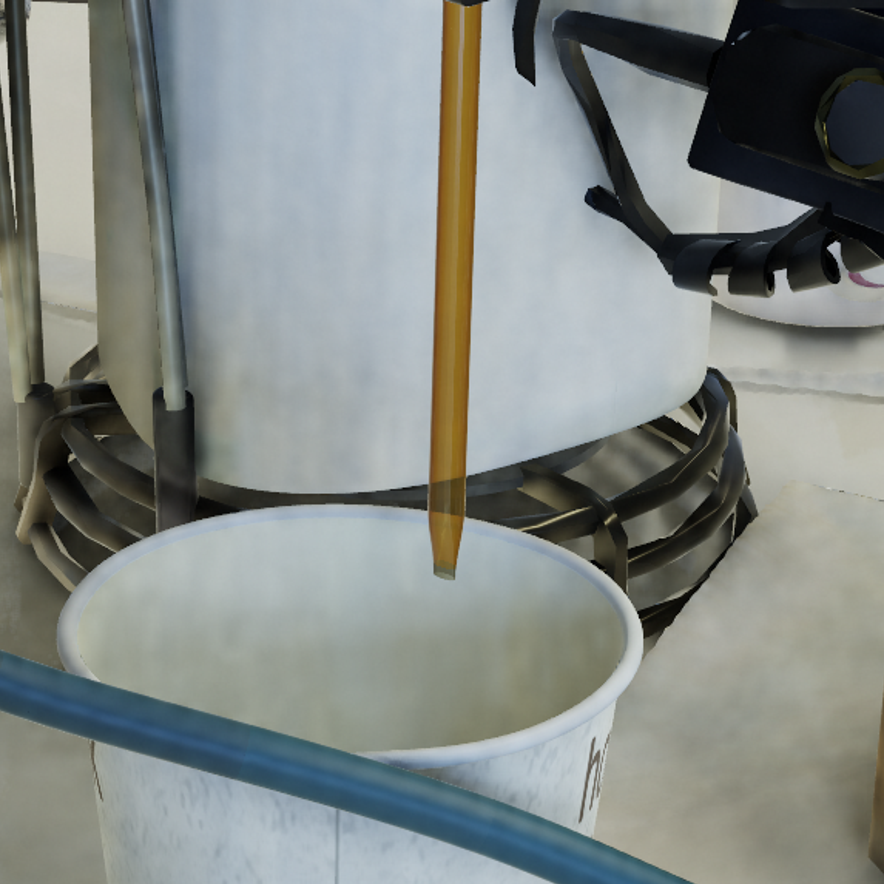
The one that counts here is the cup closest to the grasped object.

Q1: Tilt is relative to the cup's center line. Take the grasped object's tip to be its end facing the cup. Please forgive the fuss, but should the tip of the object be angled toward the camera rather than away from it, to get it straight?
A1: Yes
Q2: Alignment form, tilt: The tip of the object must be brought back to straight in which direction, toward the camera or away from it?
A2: The tip must be brought back 2° toward the camera.
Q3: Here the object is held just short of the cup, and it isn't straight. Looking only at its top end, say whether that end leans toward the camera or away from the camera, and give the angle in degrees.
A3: Toward the camera, 2°
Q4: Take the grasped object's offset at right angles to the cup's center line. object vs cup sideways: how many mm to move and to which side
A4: 14.1 mm, left
